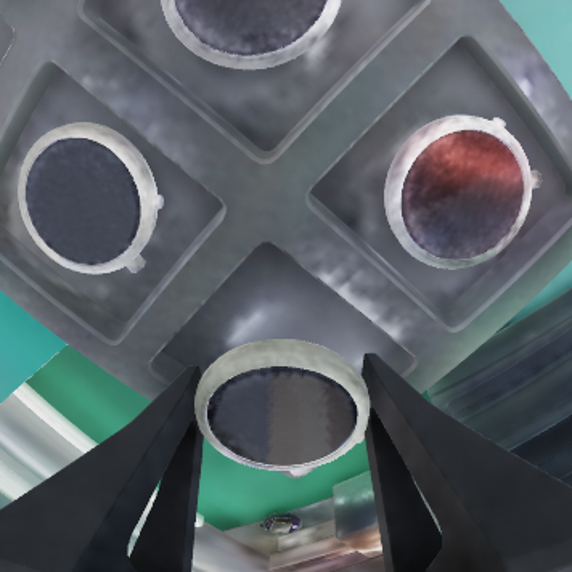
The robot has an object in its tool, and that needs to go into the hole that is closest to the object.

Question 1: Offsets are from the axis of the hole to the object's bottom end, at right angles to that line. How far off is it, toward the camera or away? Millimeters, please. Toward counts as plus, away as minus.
+5.1 mm
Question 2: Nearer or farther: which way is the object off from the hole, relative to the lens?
Nearer
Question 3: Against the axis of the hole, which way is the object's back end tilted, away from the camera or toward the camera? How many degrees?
0 degrees
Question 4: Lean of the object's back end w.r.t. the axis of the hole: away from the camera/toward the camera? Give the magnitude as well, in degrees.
0 degrees
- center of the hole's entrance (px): [281, 369]
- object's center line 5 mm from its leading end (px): [282, 415]
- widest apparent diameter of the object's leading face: 166 px
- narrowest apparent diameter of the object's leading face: 116 px
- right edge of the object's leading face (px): [364, 400]
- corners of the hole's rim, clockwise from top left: [265, 235], [422, 362], [293, 457], [143, 368]
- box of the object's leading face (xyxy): [199, 335, 365, 452]
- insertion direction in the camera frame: [-0.03, -0.41, 0.91]
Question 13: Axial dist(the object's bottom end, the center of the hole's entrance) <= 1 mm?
no
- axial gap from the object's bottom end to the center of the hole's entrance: 19.4 mm
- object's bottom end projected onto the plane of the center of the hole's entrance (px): [282, 357]
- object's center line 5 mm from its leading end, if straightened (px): [282, 414]
